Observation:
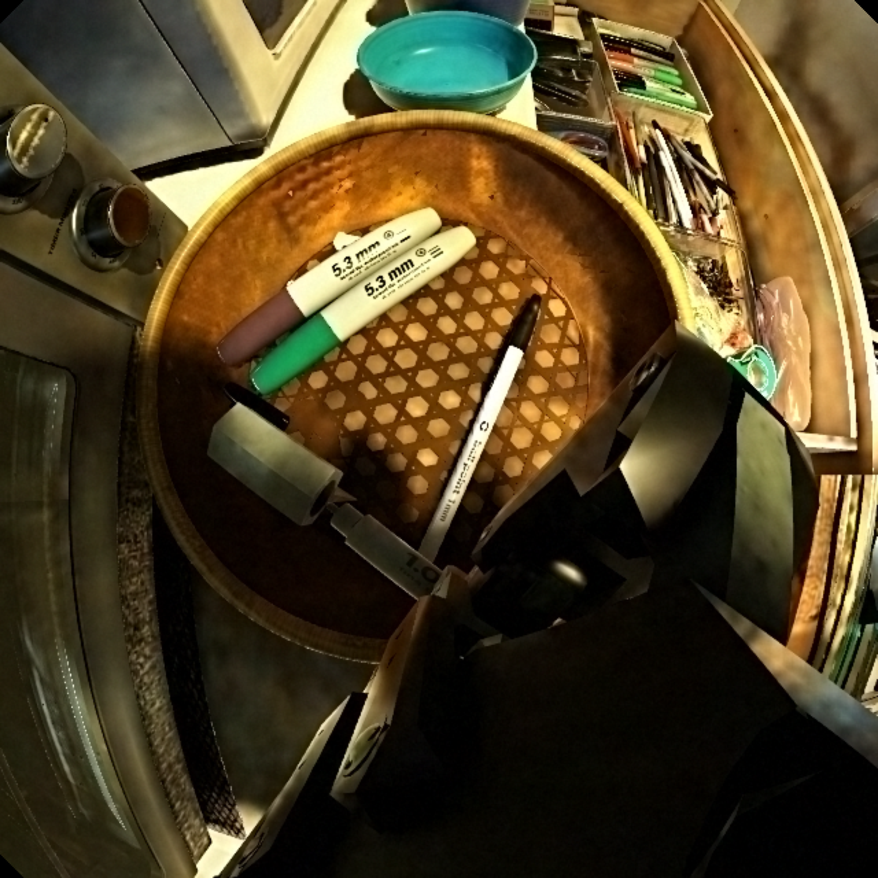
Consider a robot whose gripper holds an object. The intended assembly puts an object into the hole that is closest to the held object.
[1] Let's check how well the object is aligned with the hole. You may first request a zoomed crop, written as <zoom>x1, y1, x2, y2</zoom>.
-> <zoom>250, 430, 420, 600</zoom>
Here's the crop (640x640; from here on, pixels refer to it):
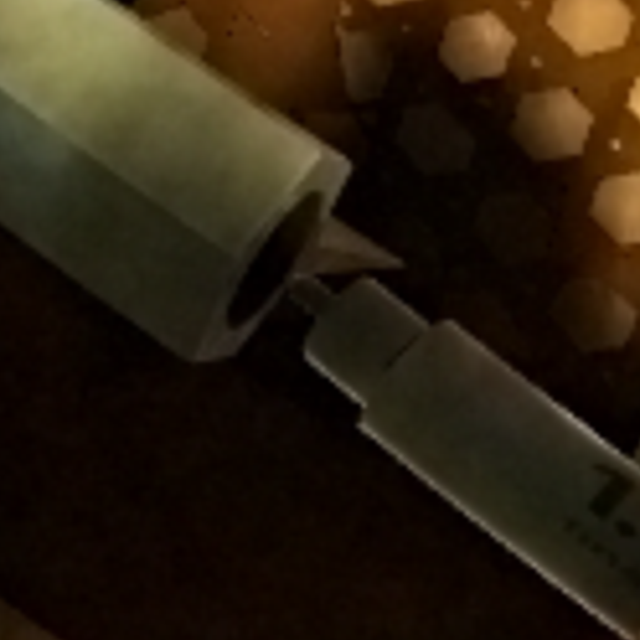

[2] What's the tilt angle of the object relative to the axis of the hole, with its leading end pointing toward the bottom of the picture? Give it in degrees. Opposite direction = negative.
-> -7

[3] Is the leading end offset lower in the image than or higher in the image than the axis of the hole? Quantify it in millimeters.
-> 0.4 mm lower

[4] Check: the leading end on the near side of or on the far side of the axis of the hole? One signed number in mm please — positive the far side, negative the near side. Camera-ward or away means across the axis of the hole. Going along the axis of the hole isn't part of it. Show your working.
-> Leading end at (294, 280), hole at (275, 260)
Gap along the axis ≈ 1.9 mm
Pushed straight in, it lands at (277, 268)
Its miss has a component of 5.9 px to the far side
Scale that way ≈ 2.51 px/mm
Offset = 5.9 / 2.51 = 2.4 mm
So: 2.4

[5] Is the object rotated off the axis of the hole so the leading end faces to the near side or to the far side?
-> Far side

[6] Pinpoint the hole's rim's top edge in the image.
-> (321, 191)

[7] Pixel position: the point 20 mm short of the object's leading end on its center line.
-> (463, 424)

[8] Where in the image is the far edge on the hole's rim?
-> (289, 270)

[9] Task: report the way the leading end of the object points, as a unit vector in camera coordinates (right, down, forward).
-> [-0.79, -0.58, 0.22]

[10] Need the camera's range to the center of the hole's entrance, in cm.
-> 13.9 cm

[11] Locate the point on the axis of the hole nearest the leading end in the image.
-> (292, 272)
